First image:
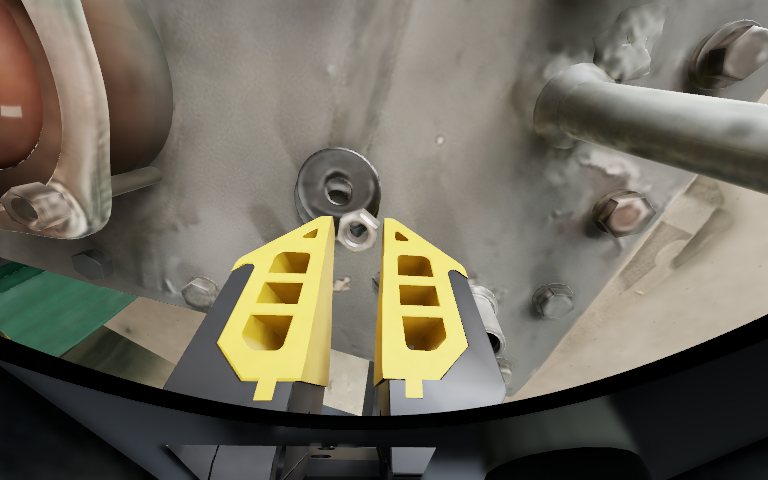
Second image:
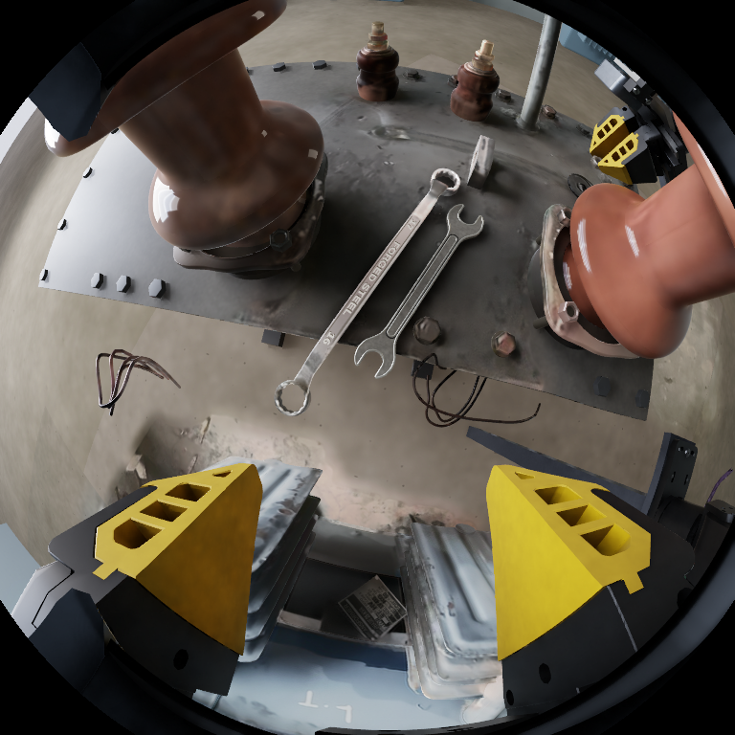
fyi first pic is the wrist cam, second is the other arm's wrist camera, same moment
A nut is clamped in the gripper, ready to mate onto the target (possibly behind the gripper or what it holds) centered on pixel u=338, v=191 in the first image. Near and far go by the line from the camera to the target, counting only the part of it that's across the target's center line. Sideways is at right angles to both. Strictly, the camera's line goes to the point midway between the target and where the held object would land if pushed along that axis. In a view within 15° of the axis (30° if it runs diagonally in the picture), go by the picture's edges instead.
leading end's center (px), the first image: (360, 228)
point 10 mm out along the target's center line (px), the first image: (334, 198)
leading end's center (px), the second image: (595, 164)
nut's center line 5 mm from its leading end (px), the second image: (597, 161)
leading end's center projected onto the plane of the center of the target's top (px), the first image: (369, 203)
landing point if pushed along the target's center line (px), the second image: (582, 178)
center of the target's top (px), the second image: (583, 187)

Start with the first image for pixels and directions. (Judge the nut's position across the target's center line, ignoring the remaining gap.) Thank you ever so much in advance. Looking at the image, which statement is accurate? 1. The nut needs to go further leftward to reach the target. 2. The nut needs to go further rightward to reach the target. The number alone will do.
1

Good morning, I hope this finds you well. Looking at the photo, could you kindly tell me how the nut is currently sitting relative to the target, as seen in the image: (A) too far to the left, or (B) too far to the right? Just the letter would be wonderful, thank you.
B

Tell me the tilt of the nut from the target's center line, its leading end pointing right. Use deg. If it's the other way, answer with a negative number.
3
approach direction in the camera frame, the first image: [0.07, -0.44, 0.89]
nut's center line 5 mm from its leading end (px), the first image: (358, 232)
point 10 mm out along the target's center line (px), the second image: (587, 183)
